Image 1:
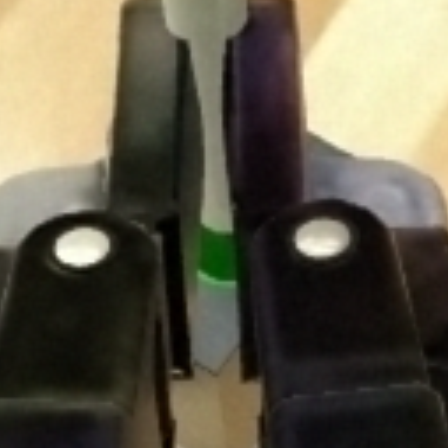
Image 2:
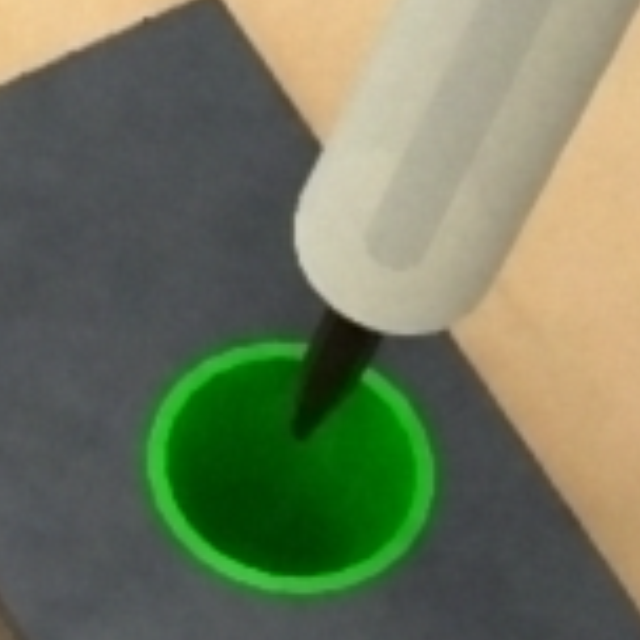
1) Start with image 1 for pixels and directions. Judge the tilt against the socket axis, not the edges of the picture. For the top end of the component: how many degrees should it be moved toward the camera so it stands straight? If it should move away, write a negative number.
-6°
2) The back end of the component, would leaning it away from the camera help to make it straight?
Yes
